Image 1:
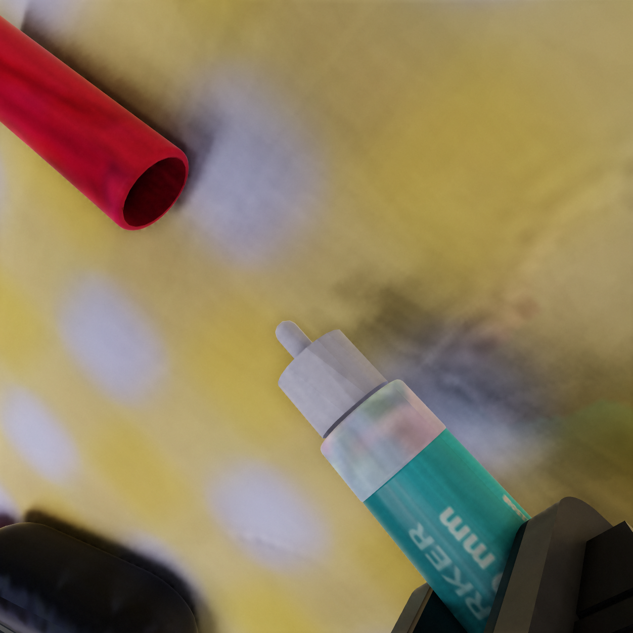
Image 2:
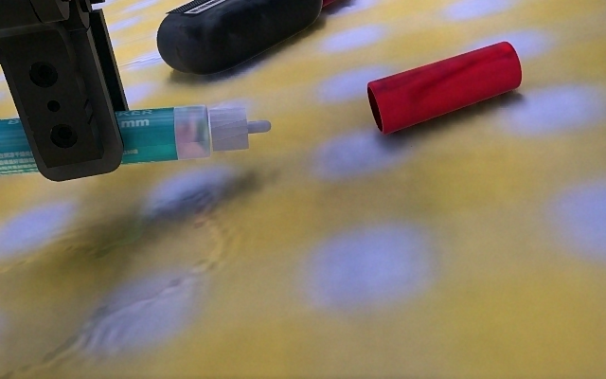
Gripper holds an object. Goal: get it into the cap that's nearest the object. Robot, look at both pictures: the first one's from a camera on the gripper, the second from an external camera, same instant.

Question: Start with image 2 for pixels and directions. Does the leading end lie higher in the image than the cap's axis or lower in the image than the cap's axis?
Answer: higher
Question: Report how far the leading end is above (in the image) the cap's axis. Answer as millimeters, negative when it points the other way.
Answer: 4.8
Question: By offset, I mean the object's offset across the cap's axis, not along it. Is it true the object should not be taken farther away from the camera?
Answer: No
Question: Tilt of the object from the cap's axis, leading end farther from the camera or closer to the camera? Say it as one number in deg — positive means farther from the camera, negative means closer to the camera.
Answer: 5
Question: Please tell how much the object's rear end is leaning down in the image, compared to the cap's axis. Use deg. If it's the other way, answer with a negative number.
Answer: -13
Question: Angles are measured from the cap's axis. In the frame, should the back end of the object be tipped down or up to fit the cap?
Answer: down
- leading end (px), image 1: [279, 323]
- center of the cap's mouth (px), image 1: [155, 192]
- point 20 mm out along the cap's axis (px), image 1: [246, 266]
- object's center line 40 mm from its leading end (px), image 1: [472, 541]
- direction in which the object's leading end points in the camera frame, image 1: [-0.65, -0.70, 0.30]
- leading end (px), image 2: [271, 125]
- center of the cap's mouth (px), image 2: [375, 109]
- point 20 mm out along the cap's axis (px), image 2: [310, 130]
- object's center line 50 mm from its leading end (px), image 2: [95, 140]
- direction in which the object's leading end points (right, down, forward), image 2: [0.99, -0.09, 0.12]
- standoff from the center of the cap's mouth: 30.6 mm
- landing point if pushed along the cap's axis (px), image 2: [370, 93]
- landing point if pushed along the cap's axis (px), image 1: [132, 204]
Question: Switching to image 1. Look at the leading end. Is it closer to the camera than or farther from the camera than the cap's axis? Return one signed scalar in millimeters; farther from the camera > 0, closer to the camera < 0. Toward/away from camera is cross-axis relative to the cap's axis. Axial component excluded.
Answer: -3.0
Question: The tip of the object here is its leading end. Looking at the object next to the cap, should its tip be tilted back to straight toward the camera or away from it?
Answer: Its tip should be tilted back toward the camera.
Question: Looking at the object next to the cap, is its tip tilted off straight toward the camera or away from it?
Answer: Its tip is tilted off away from the camera.
